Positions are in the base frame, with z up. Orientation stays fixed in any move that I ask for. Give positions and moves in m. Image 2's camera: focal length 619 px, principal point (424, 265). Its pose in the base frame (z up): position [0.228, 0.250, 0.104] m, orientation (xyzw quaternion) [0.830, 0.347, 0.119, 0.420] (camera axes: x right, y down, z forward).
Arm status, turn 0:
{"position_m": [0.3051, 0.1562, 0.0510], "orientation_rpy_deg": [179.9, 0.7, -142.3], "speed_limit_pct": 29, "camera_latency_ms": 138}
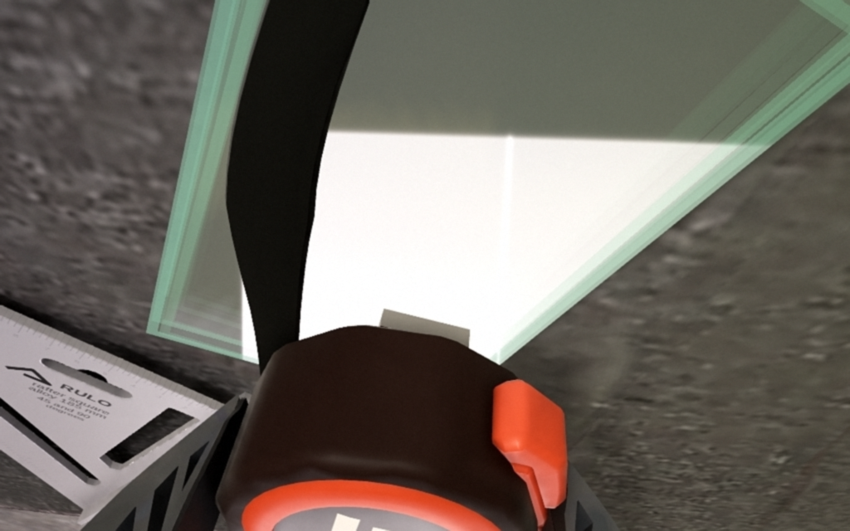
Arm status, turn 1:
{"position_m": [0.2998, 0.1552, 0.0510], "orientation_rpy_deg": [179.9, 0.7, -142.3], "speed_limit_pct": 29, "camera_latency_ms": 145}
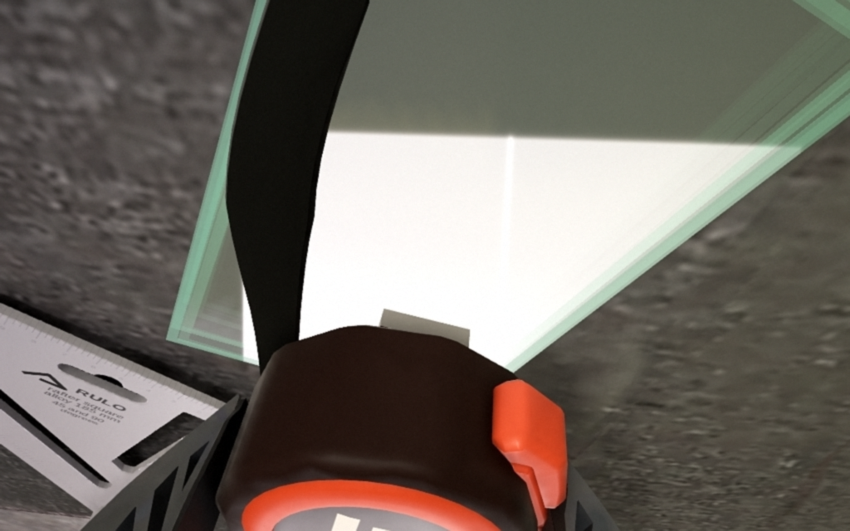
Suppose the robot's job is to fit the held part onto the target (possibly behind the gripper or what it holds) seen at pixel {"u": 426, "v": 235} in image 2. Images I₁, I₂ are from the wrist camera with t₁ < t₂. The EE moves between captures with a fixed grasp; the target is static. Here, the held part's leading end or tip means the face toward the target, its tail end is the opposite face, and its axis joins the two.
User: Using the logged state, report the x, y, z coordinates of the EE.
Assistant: [0.2998, 0.1552, 0.0510]

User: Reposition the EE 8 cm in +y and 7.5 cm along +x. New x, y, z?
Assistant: [0.3748, 0.2352, 0.0510]
